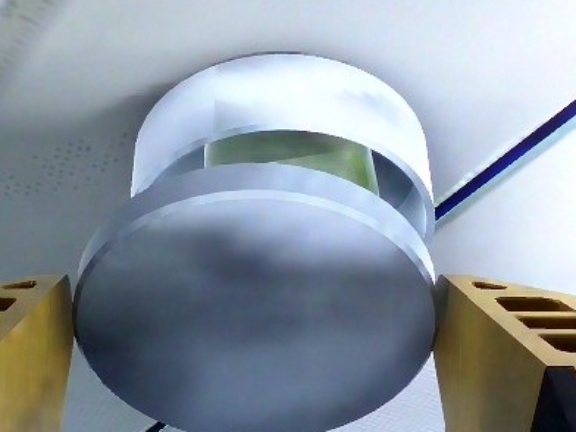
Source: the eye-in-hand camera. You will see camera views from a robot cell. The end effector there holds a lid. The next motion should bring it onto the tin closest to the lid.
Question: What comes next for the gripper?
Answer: Tilt the lid's back end 8° away from the camera, pivoting on its leading end. Shift the lid 5.2 mm right and 9.1 mm away from the camera. Then guide it straight on.
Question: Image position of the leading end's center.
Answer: (256, 303)
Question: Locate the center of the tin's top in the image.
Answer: (281, 233)
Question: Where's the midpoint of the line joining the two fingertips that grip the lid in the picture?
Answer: (256, 306)
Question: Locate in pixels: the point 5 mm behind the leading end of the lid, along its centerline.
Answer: (256, 322)
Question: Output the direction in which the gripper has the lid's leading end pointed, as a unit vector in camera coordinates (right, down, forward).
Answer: [0.00, -0.73, 0.69]
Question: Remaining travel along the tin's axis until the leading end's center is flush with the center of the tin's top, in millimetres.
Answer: 24.9 mm
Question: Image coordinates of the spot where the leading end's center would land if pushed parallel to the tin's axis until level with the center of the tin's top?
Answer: (256, 205)
